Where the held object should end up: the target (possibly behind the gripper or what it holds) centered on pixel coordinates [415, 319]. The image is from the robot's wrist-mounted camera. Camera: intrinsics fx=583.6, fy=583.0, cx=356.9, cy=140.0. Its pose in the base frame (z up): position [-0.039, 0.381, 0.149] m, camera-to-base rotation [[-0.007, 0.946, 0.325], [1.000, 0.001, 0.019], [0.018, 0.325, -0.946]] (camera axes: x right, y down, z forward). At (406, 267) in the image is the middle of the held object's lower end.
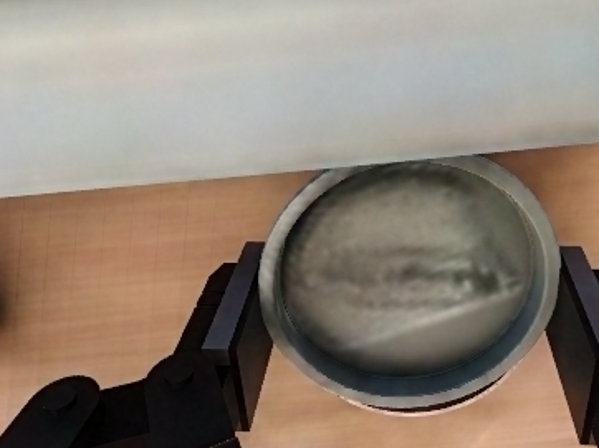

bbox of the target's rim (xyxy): [299, 214, 533, 411]
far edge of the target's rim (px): (432, 411)
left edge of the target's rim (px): (300, 339)
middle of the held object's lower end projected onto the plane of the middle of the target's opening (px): (403, 250)
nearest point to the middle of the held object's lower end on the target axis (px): (419, 339)
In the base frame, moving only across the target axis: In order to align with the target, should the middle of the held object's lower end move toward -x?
no
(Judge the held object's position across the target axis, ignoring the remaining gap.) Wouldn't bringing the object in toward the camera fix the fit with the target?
No
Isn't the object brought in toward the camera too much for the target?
Yes
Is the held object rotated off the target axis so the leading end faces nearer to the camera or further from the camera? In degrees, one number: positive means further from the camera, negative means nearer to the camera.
-1
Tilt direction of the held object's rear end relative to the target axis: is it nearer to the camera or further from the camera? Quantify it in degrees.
further, 1 deg
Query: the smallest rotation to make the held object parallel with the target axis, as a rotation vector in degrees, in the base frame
[1, -1, 0]
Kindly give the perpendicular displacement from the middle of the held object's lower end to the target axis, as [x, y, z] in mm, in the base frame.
[19.7, 3.9, 0.0]
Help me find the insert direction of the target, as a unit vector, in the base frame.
[0.00, 0.00, -1.00]
